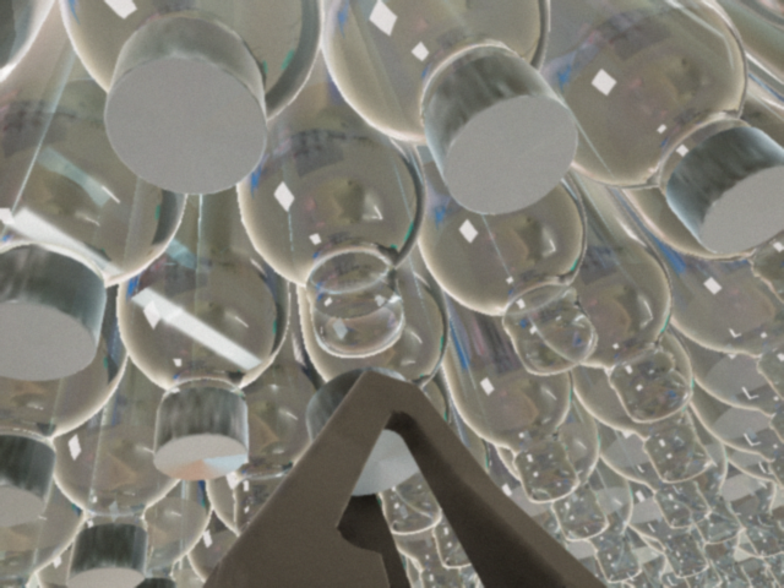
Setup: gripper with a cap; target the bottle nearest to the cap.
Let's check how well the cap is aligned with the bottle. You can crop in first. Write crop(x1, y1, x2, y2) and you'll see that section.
crop(180, 280, 460, 560)
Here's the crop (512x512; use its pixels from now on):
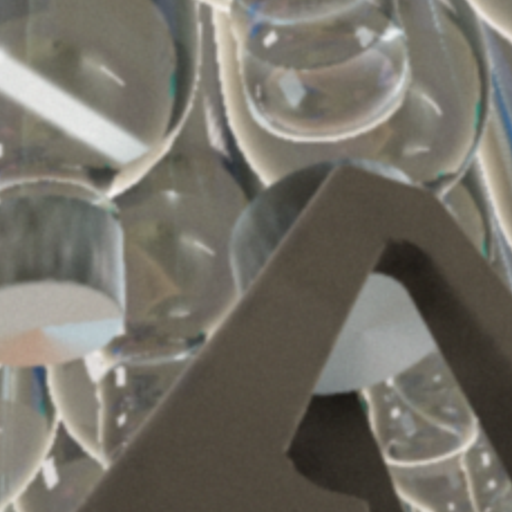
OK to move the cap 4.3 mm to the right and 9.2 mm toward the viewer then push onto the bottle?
No. Tilt the cap's back end 7 degrees to the left and 7 degrees away from the viewer, pivoting on its leading end. Then make that move, and guide it straight on.
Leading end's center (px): (327, 231)
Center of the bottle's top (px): (330, 90)
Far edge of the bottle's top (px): (339, 140)
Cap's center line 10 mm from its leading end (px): (346, 287)
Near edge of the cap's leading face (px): (311, 165)
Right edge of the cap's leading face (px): (420, 202)
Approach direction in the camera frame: [-0.19, -0.71, 0.68]
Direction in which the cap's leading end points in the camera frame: [-0.30, -0.60, 0.74]
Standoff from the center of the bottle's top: 17.5 mm
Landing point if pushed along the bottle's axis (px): (309, 134)
